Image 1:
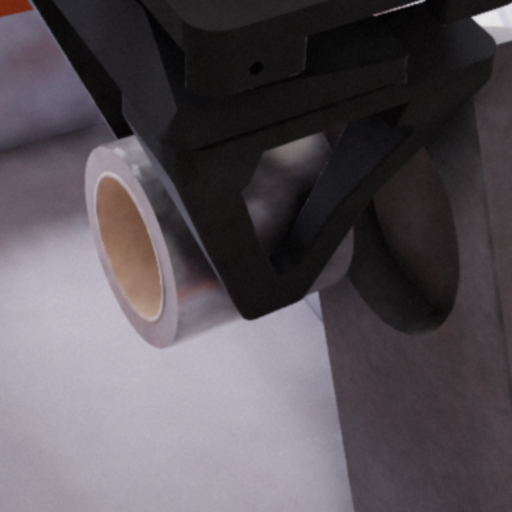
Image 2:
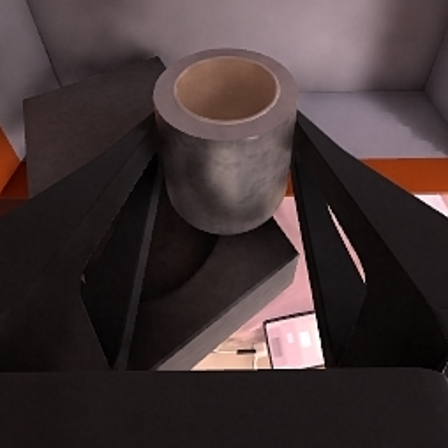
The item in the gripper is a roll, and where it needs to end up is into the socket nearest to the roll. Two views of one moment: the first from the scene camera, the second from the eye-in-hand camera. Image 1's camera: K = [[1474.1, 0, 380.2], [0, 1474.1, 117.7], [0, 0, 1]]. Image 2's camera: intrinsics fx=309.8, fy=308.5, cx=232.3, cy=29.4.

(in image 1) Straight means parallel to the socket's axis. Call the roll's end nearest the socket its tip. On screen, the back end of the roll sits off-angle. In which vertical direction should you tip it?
Up

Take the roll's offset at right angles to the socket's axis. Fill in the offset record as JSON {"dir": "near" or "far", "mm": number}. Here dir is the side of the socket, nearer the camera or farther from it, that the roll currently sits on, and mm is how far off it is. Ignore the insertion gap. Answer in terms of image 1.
{"dir": "far", "mm": 27.1}

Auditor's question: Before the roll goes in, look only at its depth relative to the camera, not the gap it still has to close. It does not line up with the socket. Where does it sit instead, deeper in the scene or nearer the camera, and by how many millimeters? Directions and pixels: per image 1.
Deeper in the scene, 27.1 mm

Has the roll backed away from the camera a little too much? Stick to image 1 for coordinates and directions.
Yes

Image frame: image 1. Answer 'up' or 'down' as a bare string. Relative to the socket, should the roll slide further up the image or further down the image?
down

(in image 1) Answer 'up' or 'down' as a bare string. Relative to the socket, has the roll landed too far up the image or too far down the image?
up

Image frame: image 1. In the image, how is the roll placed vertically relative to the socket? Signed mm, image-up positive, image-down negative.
+11.7 mm

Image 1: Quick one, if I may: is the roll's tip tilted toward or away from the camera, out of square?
Toward
